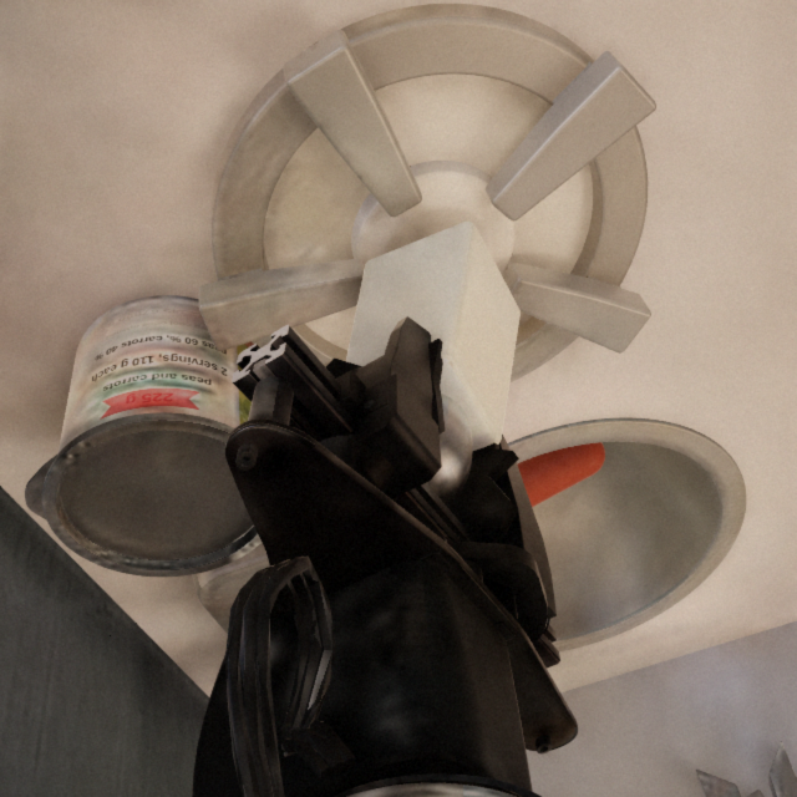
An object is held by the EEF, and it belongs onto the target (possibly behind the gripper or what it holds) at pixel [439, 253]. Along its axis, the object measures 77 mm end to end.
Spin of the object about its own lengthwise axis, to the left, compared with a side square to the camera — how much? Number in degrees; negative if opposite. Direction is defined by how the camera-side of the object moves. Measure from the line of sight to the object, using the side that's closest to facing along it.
35
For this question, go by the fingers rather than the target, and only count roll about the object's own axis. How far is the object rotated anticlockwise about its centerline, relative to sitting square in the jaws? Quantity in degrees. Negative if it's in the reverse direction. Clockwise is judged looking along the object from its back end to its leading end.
-5
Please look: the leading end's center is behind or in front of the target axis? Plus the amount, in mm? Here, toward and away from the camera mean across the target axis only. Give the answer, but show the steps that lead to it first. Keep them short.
Leading end at [443, 288], target at [439, 253]
Gap along the axis ≈ 18.7 mm
Pushed straight on, it lands at [430, 252]
Its miss has a component of 3.9 px toward the viewer
Scale that way ≈ 2.84 px/mm
Offset = 3.9 / 2.84 = 1.4 mm
Answer: 1.4 mm in front
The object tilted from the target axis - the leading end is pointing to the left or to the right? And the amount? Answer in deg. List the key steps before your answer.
Leading end at [443, 288]
20 mm back along its center line: [435, 331]
If it were straight, that would be at [458, 332]
The difference has a component of 21.1 px to the left
At about 3.85 px/mm, that's 21.1 / 3.85 = 5.5 mm
Its back end leans asin(5.5 / 20) = 16° that way, so its leading end points to the right
Answer: 16° right
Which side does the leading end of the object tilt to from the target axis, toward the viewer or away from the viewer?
Away
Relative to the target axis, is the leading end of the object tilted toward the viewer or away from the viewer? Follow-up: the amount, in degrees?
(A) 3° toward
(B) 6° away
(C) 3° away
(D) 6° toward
B
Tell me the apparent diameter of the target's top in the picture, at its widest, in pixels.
121
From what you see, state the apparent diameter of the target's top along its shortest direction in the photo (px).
99
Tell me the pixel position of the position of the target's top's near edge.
[421, 203]
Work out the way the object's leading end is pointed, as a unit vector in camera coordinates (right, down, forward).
[0.14, -0.65, 0.75]
